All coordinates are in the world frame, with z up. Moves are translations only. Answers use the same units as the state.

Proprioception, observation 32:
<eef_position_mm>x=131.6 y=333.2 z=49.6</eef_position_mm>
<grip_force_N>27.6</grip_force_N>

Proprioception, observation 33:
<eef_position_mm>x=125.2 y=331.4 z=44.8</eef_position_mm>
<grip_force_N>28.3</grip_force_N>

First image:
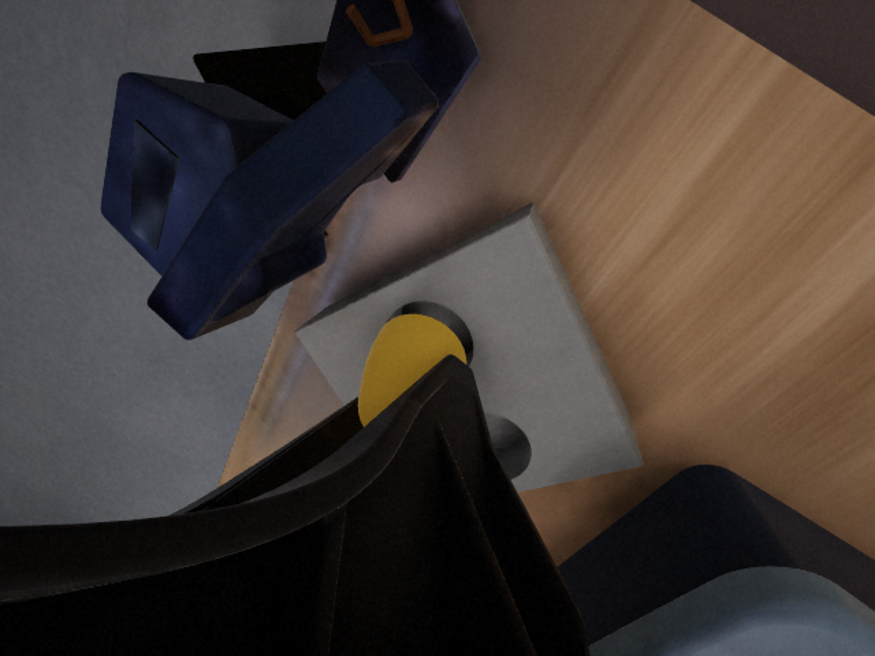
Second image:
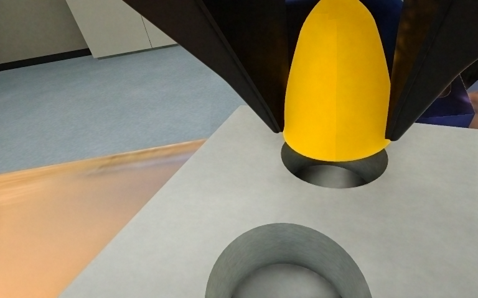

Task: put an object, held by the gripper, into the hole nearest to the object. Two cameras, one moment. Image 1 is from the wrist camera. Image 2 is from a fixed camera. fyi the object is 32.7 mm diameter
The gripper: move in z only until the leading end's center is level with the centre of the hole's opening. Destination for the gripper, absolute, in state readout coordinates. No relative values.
x=125.2 y=331.4 z=35.6
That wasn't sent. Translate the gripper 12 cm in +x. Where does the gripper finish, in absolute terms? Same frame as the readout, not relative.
x=245.2 y=331.4 z=44.8
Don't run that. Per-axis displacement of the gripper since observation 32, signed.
x=-6.4 y=-1.8 z=-4.8
